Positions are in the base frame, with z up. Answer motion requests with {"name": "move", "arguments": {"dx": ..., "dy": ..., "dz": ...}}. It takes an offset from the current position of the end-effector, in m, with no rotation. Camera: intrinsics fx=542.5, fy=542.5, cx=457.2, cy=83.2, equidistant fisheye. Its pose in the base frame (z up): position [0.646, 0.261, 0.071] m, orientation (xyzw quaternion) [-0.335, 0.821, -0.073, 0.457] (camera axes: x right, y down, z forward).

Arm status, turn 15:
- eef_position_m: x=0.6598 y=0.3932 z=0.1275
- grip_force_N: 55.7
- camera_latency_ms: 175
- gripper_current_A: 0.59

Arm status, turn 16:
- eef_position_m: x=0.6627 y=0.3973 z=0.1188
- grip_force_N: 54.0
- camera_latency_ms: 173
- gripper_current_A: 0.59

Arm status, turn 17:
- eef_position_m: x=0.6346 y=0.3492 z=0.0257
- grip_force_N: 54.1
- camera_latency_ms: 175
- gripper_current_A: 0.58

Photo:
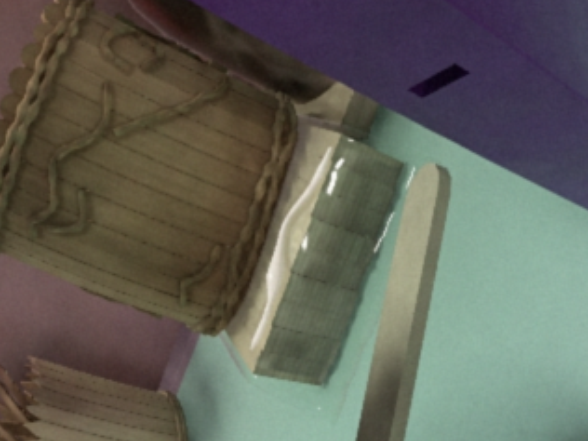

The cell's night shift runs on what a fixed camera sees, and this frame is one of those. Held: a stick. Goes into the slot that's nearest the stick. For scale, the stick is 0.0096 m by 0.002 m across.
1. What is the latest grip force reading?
54.1 N

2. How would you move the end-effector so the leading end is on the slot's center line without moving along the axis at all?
{"name": "move", "arguments": {"dx": 0.0001, "dy": 0.0002, "dz": 0.0001}}

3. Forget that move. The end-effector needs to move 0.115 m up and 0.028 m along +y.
{"name": "move", "arguments": {"dx": 0.0000, "dy": 0.0280, "dz": 0.1150}}
